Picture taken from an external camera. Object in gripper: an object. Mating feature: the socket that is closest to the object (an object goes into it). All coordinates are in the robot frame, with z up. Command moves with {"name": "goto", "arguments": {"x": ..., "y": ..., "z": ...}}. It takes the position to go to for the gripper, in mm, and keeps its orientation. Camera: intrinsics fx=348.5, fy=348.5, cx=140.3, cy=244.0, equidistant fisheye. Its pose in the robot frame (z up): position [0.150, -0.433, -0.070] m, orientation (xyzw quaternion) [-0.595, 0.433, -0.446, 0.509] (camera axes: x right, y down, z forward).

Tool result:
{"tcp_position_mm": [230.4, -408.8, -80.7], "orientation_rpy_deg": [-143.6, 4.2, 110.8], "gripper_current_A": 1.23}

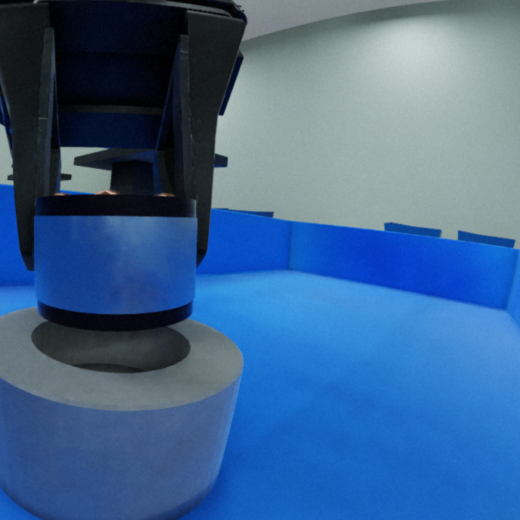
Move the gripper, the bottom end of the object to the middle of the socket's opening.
{"name": "goto", "arguments": {"x": 230.2, "y": -408.5, "z": -88.1}}
